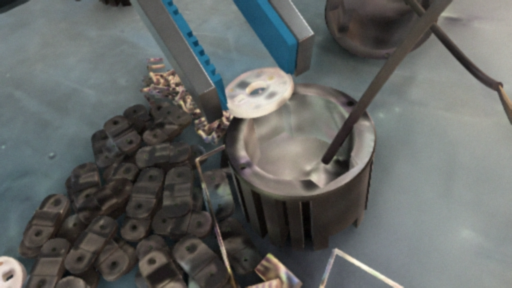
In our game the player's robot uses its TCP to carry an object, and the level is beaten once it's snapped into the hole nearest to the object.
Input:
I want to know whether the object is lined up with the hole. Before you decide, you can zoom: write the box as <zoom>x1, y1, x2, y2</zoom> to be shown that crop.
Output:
<zoom>110, 8, 390, 288</zoom>
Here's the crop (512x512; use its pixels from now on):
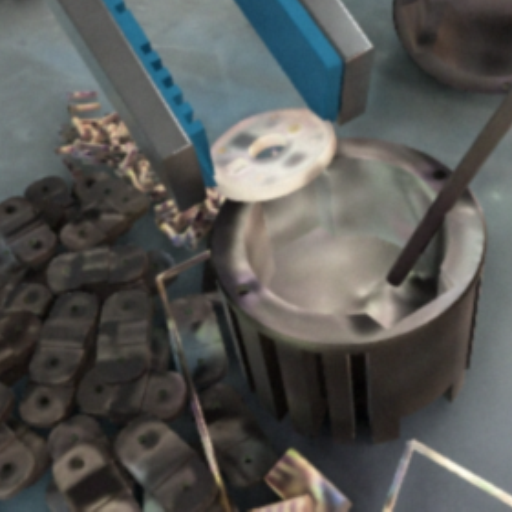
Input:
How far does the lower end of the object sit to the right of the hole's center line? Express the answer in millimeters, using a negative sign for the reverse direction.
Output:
-12.0
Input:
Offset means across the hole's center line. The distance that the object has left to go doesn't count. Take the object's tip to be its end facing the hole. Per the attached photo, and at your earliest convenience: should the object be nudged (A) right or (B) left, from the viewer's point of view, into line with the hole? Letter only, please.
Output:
A
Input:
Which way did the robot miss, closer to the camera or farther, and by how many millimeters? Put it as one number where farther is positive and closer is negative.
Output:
+16.2 mm
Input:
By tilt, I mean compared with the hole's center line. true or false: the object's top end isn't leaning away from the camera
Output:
false
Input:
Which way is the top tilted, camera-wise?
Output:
Away from the camera.
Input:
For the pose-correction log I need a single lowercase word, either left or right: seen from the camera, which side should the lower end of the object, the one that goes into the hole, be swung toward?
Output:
left
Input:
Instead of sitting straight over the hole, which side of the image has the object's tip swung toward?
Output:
Right
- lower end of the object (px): (271, 157)
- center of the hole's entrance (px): (345, 229)
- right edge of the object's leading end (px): (336, 139)
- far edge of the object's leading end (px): (270, 121)
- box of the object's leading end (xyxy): [209, 117, 336, 201]
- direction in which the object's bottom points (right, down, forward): [0.30, 0.71, 0.64]
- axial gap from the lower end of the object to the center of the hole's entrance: 5.1 mm
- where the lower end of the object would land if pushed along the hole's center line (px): (274, 176)
